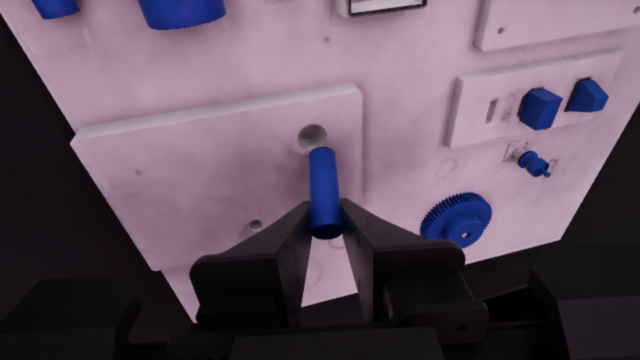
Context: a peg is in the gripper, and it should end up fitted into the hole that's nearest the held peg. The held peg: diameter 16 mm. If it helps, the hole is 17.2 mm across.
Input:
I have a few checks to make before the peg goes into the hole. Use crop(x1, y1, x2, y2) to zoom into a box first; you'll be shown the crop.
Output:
crop(220, 70, 400, 250)
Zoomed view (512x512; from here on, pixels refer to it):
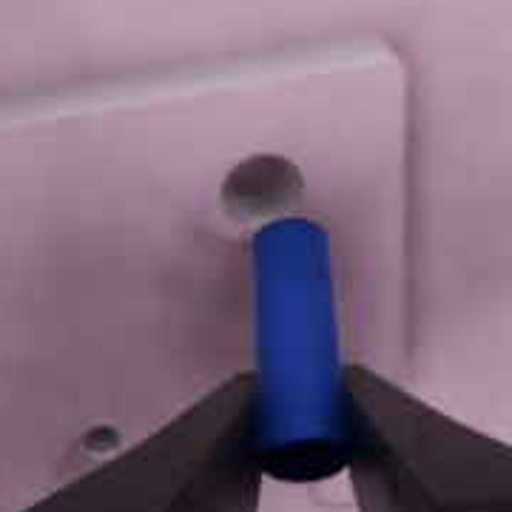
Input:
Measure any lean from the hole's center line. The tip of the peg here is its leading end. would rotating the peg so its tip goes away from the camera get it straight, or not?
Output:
yes
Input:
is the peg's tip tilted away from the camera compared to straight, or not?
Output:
no
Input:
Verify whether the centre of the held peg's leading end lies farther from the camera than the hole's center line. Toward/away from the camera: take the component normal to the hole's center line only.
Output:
yes
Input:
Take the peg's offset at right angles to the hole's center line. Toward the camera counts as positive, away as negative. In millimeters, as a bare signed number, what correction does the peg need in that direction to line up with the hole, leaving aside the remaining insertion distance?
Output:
9.3
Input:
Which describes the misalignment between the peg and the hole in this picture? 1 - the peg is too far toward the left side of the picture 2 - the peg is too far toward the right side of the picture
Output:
2
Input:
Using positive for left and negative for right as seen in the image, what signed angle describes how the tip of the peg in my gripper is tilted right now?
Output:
-15.0°
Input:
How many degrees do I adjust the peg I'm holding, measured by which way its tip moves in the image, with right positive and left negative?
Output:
-15.0°
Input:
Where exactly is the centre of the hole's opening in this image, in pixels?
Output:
(262, 192)
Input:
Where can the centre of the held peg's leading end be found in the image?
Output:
(290, 243)
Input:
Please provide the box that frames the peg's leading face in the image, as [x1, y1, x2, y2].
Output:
[251, 216, 329, 268]
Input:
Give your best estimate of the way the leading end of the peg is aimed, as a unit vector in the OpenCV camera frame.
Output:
[-0.04, -0.80, 0.61]
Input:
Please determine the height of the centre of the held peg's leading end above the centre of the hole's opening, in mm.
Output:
7.1 mm
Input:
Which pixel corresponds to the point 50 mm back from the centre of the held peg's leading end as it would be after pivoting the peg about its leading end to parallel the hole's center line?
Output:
(363, 408)
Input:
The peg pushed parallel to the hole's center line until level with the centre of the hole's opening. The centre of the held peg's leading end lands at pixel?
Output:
(282, 225)
